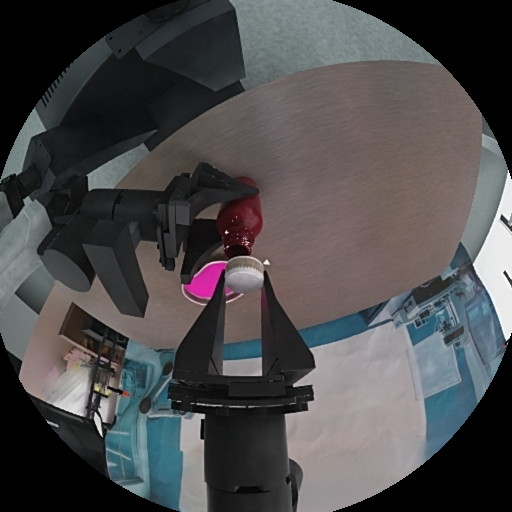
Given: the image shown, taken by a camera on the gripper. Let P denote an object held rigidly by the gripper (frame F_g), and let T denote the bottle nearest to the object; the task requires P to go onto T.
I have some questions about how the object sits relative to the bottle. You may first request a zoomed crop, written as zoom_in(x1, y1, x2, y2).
zoom_in(200, 200, 300, 300)
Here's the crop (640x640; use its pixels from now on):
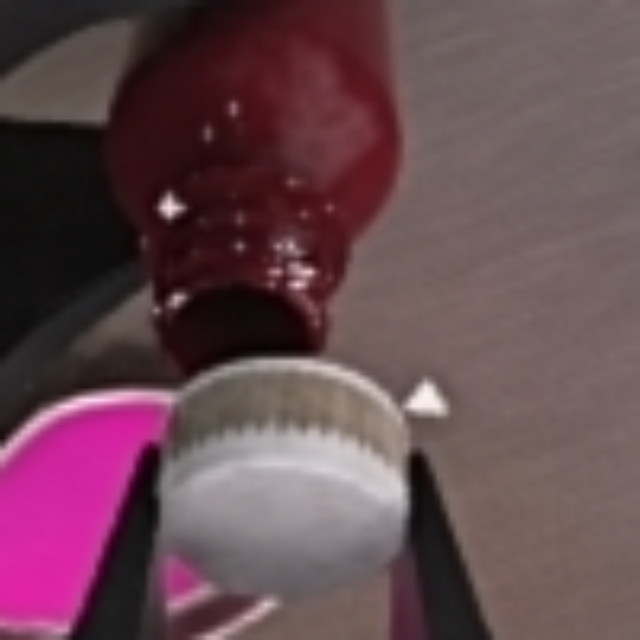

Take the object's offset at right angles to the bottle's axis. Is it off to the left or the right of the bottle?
right

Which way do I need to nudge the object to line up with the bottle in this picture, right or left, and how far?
Left, 6.8 mm

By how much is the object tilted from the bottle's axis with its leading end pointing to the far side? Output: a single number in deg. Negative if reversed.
-3

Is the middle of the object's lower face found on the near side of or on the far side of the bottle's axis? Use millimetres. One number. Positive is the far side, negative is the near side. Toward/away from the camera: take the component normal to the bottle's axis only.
-10.5

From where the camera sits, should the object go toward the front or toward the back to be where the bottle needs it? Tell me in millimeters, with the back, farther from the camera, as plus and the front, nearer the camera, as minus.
+10.5 mm

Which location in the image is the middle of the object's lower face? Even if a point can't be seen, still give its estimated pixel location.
[283, 439]

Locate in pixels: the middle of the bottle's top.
[238, 339]

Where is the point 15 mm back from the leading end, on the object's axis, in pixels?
[279, 539]

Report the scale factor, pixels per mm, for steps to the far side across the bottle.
4.9

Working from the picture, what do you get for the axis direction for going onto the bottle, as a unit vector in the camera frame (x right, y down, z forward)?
[-0.02, -0.70, 0.71]

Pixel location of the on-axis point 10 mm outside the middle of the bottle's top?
[234, 388]

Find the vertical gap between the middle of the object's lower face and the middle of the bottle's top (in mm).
28.5 mm

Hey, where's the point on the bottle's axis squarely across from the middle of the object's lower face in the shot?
[228, 490]

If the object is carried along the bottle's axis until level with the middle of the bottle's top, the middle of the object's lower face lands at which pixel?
[288, 288]
